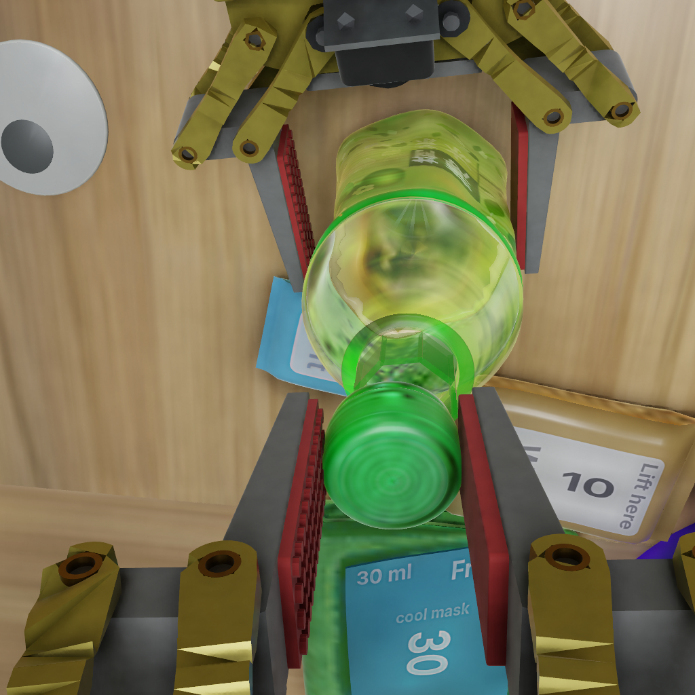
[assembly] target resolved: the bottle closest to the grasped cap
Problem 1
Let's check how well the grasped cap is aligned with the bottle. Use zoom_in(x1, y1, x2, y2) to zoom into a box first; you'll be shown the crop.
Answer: zoom_in(290, 320, 500, 530)
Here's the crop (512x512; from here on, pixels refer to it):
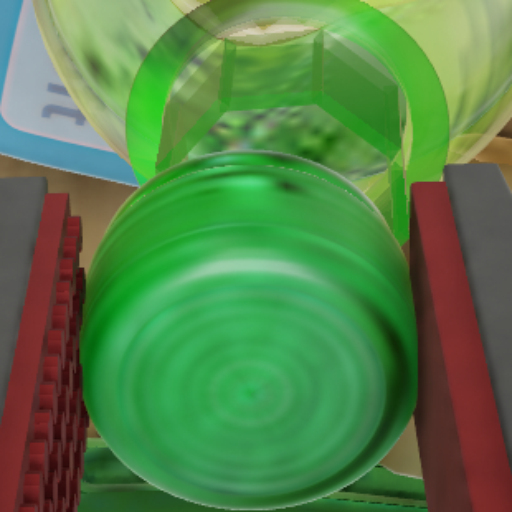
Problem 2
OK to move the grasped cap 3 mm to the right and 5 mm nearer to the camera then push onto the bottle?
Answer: No. Tilt the grasped cap's back end 4° to the left and 3° nearer to the camera, pivoting on its leading end. Then make that move, and push it straight on.
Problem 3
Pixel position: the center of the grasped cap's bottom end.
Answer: x=247, y=276
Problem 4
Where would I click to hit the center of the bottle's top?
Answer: x=282, y=203
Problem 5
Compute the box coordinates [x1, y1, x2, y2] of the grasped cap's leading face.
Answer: [96, 147, 399, 396]
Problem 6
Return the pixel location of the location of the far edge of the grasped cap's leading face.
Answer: x=239, y=396
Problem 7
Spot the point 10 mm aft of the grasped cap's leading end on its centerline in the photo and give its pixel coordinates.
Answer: x=249, y=342
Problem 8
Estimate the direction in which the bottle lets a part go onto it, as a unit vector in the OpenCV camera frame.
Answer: [0.09, -0.43, 0.90]
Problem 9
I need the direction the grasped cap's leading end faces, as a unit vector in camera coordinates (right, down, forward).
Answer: [0.03, -0.49, 0.87]
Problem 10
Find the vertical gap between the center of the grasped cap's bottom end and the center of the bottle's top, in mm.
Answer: 5
